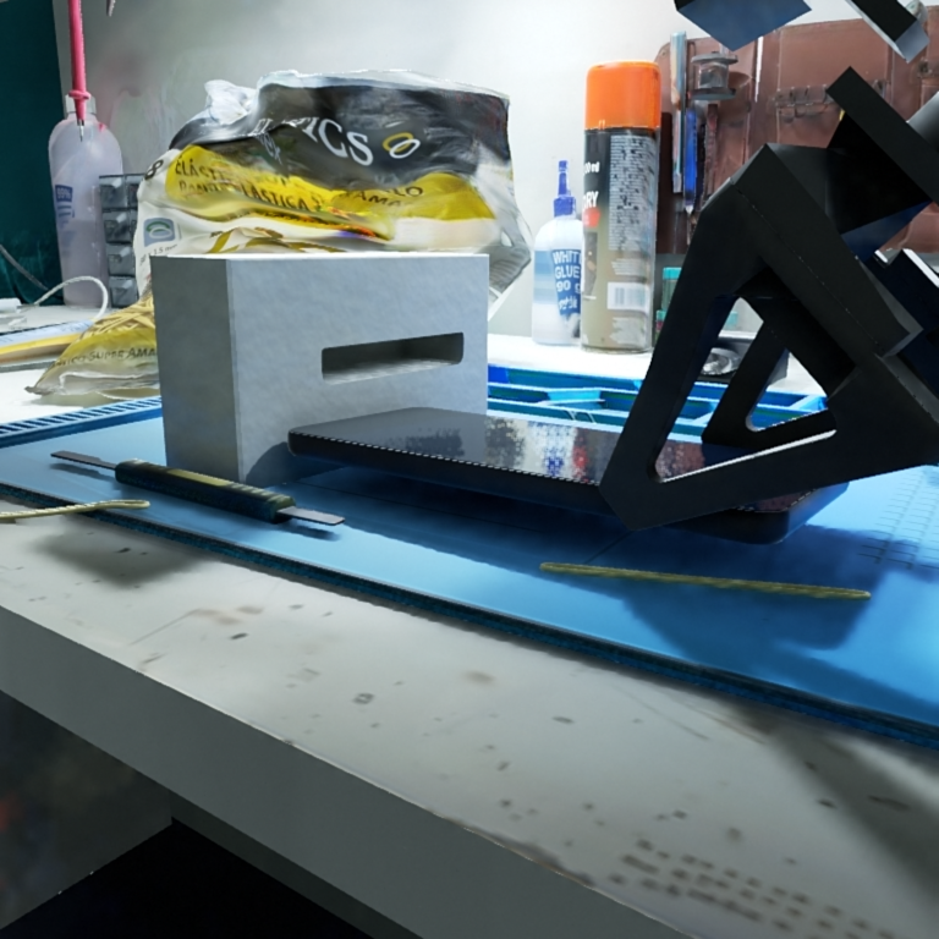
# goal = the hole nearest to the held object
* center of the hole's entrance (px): (399, 356)
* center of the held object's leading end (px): (354, 427)
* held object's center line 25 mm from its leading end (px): (406, 435)
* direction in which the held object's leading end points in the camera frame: [-0.81, -0.14, 0.57]
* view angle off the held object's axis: 48 degrees
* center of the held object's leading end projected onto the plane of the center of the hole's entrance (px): (349, 426)

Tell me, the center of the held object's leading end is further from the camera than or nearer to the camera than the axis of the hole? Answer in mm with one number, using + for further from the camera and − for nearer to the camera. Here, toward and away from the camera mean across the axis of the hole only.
-21

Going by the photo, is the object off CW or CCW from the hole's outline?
It's off 2° CW.

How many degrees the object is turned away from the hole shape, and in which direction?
2° clockwise

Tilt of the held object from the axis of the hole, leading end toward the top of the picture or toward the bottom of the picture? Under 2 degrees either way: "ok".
ok

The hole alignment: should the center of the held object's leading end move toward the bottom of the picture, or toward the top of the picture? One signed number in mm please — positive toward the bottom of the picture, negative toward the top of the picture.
-29

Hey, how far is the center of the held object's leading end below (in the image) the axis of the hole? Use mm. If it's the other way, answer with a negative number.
29

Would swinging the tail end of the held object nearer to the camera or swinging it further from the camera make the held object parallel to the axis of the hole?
nearer

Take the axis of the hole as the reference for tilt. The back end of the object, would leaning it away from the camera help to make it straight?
No
